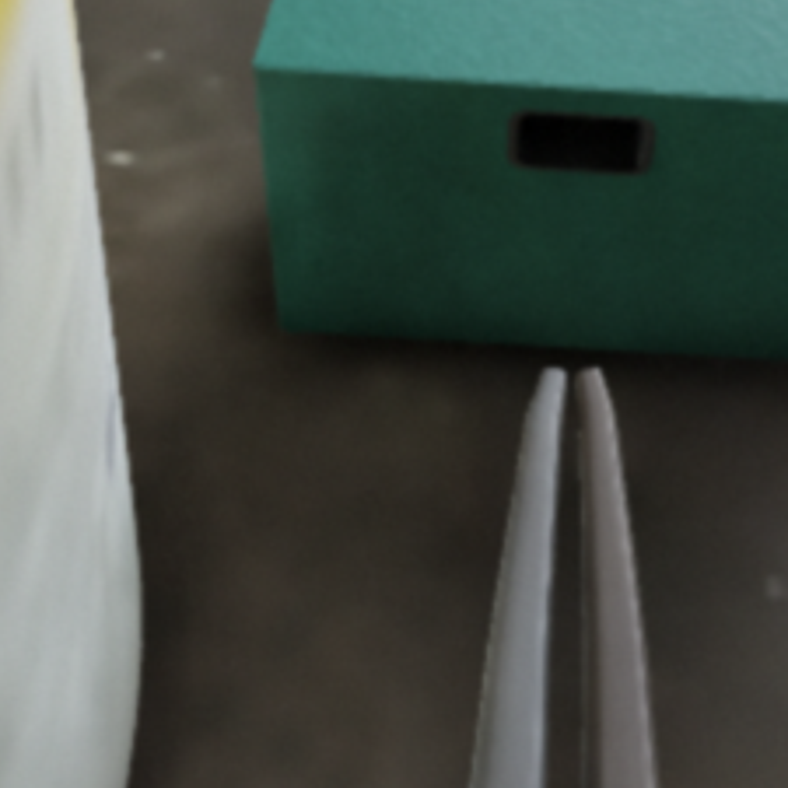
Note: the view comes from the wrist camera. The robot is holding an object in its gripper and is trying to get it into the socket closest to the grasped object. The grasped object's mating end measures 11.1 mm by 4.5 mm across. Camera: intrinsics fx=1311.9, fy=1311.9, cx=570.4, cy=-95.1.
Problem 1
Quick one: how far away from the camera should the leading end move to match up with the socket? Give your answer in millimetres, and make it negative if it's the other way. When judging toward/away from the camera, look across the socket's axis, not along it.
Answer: 4.7
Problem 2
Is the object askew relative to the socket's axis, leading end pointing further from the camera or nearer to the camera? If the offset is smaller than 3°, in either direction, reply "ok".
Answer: ok
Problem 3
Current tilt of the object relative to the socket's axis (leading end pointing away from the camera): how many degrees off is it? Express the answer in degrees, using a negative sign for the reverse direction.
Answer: -1
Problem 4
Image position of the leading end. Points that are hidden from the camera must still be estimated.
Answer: (571, 373)
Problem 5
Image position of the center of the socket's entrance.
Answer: (580, 143)
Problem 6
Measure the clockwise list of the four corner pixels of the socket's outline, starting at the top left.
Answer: (517, 112), (649, 121), (641, 173), (514, 165)
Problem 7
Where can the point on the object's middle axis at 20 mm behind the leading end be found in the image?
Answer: (569, 589)
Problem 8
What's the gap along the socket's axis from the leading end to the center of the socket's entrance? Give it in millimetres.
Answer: 34.2 mm
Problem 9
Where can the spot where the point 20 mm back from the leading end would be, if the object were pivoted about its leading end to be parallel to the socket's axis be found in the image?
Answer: (567, 587)
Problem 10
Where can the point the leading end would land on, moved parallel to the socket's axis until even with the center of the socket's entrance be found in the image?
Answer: (577, 114)
